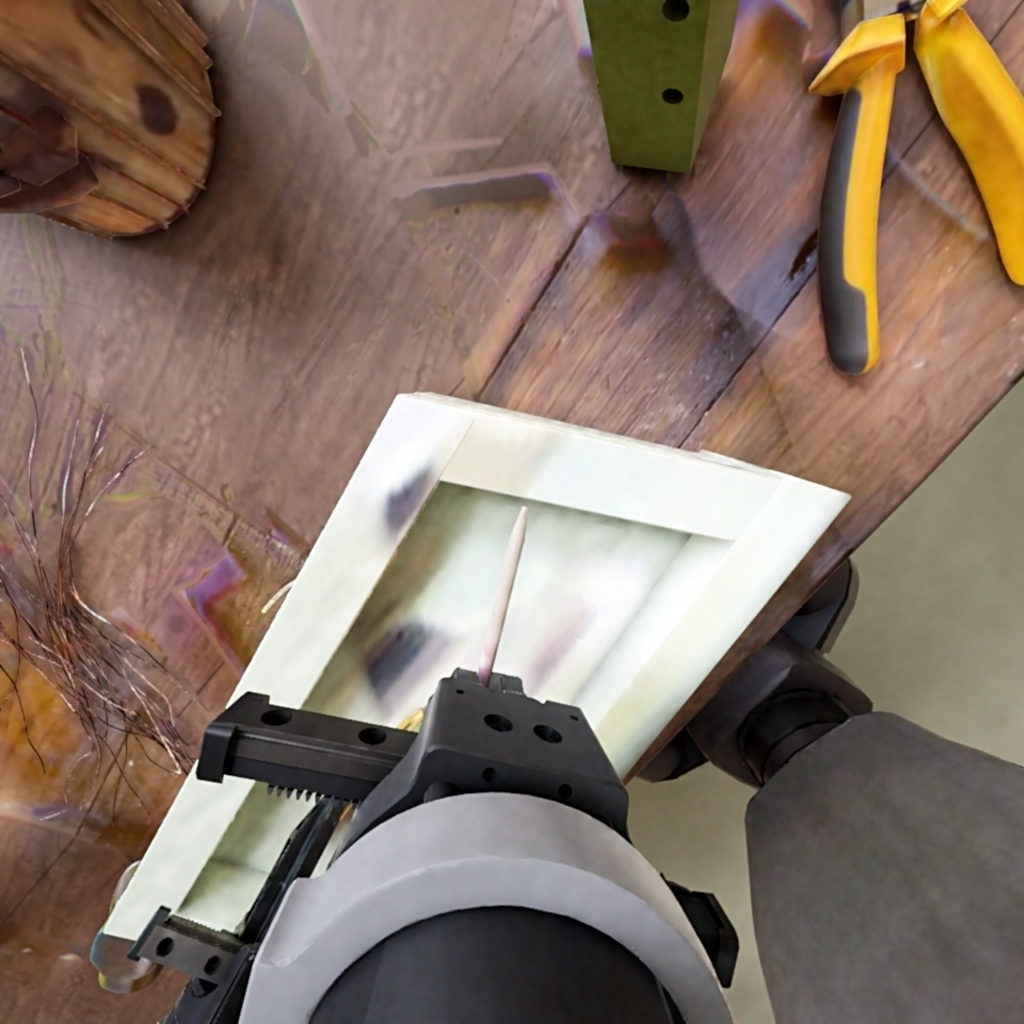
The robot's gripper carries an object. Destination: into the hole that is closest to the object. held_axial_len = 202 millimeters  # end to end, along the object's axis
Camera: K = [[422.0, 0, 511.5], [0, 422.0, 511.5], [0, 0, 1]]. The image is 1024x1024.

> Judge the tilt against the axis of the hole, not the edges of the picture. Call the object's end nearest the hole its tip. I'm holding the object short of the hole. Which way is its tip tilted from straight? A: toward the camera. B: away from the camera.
B
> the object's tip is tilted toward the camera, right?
no
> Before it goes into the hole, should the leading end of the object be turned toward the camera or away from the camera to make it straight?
toward
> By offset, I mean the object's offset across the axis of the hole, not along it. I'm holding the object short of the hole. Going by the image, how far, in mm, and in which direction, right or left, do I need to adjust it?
2 mm, right
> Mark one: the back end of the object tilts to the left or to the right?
right
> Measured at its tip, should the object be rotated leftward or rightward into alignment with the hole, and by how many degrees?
Rightward, 3°
